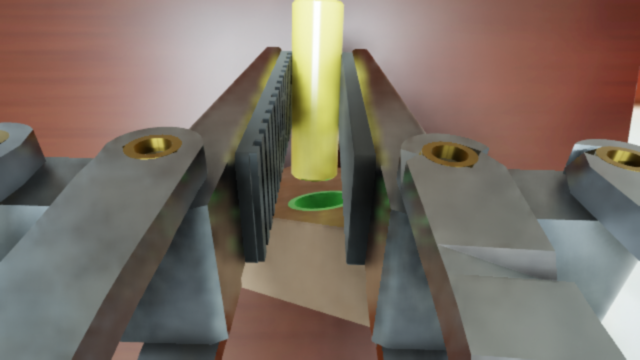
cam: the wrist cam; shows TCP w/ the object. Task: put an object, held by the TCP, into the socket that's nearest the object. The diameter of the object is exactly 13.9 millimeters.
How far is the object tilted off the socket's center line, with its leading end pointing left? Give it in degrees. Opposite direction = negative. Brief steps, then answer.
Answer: Leading end at (314, 179)
30 mm back along its center line: (316, 78)
If it were straight, that would be at (302, 78)
The difference has a component of 13.7 px right
At about 3.48 px/mm, that's 13.7 / 3.48 = 3.9 mm
Its tail end leans asin(3.9 / 30) = 7° that way, so its leading end points left
=> 7
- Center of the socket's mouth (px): (322, 199)
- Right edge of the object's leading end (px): (335, 179)
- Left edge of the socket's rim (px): (294, 203)
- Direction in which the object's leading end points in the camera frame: [-0.03, 0.95, 0.31]
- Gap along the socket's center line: 6.8 mm
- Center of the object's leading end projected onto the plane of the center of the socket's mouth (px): (316, 200)
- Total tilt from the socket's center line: 9°
